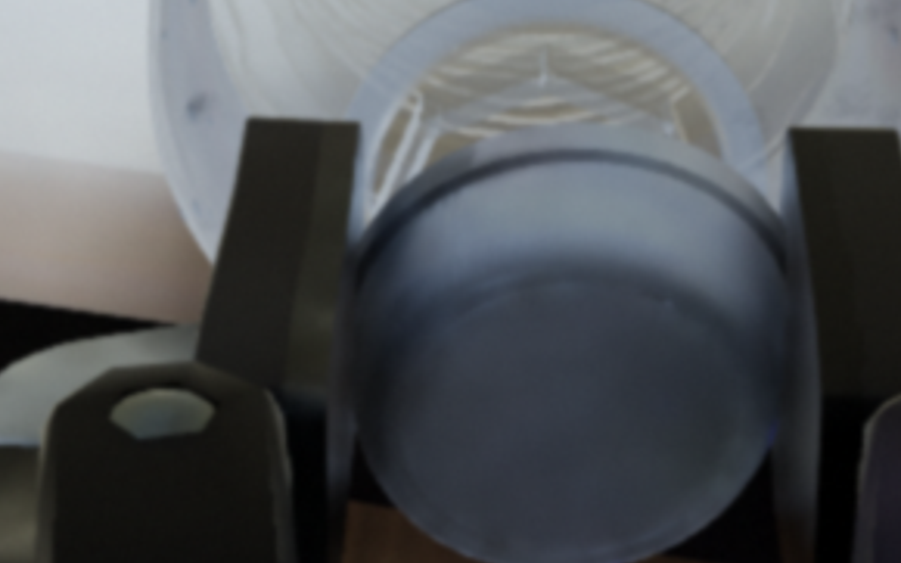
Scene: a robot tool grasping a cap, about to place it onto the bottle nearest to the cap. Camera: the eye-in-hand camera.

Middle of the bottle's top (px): [546, 245]
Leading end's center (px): [572, 305]
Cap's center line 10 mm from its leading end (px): [572, 400]
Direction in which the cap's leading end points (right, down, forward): [-0.04, -0.53, 0.84]
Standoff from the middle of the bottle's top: 1.18 cm
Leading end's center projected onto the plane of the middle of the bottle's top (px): [568, 246]
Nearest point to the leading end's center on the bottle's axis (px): [549, 304]

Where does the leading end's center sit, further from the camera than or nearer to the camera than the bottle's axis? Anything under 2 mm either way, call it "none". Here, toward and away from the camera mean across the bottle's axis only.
none

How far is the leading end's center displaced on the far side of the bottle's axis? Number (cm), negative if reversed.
0.02

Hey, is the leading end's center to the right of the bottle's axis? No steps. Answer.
Yes

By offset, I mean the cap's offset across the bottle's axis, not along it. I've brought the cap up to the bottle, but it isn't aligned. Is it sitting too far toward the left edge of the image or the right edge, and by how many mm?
The right edge, 1.5 mm

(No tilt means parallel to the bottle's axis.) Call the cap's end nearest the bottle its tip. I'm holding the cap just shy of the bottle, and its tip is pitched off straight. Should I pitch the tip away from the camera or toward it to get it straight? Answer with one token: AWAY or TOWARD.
AWAY

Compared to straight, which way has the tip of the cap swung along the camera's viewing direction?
Toward the camera

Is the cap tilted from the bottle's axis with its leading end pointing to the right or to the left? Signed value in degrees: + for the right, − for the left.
2.1
